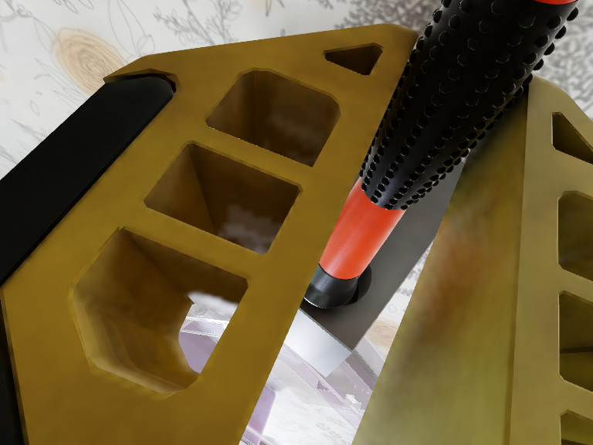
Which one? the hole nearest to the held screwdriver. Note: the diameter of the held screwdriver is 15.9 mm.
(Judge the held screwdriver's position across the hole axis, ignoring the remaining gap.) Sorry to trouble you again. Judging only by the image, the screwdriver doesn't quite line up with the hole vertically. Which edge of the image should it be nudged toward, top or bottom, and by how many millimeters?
Top, 3.6 mm
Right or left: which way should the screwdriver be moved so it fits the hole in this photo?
right
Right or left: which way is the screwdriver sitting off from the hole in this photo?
left
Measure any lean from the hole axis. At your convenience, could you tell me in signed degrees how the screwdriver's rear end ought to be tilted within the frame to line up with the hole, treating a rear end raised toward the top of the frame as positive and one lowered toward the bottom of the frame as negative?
+3.0°
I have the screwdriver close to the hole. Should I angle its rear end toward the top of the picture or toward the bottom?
Top
